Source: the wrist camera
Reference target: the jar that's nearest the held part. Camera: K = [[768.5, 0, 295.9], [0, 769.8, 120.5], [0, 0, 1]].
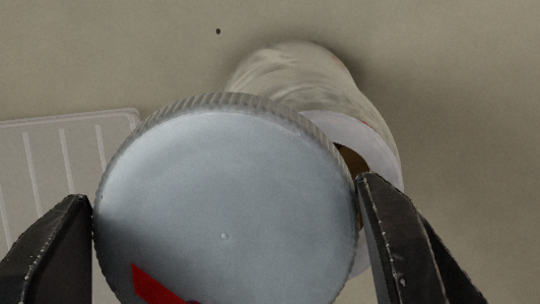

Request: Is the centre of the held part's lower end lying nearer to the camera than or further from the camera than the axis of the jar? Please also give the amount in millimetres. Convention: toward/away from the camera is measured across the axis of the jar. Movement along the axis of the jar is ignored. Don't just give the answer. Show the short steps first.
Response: Leading end at (229, 217), jar at (314, 207)
Gap along the axis ≈ 32.4 mm
Pushed straight on, it lands at (232, 167)
Its miss has a component of 47.6 px nearer to the camera
Scale that way ≈ 3.95 px/mm
Offset = 47.6 / 3.95 = 12.1 mm
Answer: nearer, 12.1 mm
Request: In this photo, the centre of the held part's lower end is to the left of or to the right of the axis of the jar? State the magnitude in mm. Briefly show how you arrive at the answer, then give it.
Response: Leading end at (229, 217), jar at (314, 207)
Gap along the axis ≈ 32.4 mm
Pushed straight on, it lands at (232, 167)
Its miss has a component of 77.4 px to the left
Scale that way ≈ 4.17 px/mm
Offset = 77.4 / 4.17 = 18.6 mm
Answer: left, 18.6 mm
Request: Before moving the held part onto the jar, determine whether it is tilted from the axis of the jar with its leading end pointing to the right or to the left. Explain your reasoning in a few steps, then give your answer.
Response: Leading end at (229, 217)
10 mm back along its center line: (224, 237)
If it were straight, that would be at (228, 237)
The difference has a component of 3.8 px to the left
At about 5.44 px/mm, that's 3.8 / 5.44 = 0.7 mm
Its back end leans asin(0.7 / 10) = 4° that way, so its leading end points to the right
Answer: right
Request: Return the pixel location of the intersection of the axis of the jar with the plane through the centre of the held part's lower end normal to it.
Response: (327, 263)
